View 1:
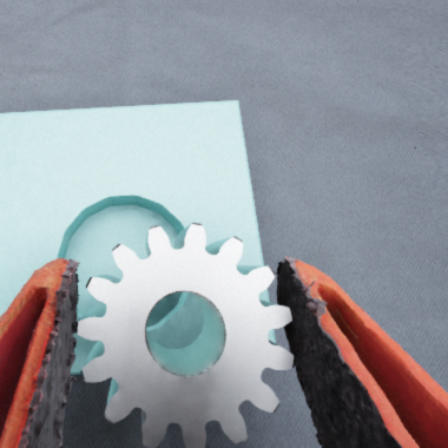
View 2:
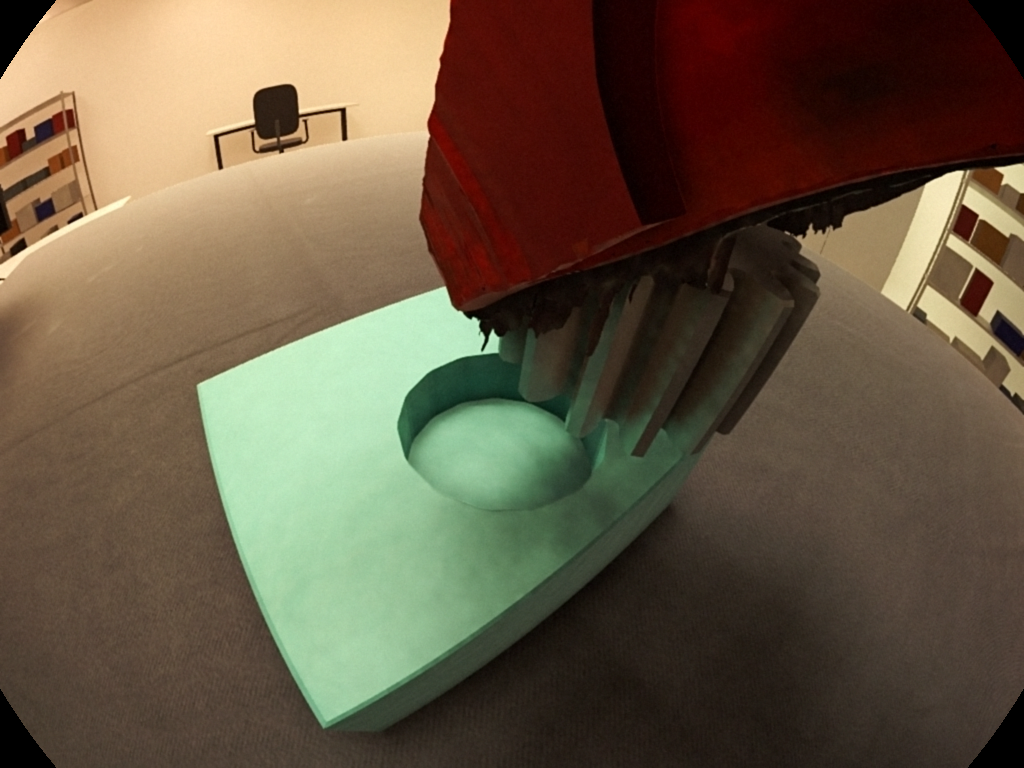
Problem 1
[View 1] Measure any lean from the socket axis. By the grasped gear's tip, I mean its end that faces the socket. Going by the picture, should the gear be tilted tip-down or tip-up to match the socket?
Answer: tip-down
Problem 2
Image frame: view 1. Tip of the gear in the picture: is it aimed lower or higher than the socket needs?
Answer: higher
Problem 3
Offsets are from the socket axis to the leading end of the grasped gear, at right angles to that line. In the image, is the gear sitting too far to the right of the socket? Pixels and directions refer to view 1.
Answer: Yes
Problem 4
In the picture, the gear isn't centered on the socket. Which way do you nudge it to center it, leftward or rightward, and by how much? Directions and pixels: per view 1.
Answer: Leftward, 12.1 mm
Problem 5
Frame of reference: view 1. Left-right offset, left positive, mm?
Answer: -12.1 mm
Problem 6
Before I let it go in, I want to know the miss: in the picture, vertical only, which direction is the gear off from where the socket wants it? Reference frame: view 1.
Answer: Down
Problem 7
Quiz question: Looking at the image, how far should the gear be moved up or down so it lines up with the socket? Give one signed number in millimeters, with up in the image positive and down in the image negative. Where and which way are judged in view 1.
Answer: +15.4 mm
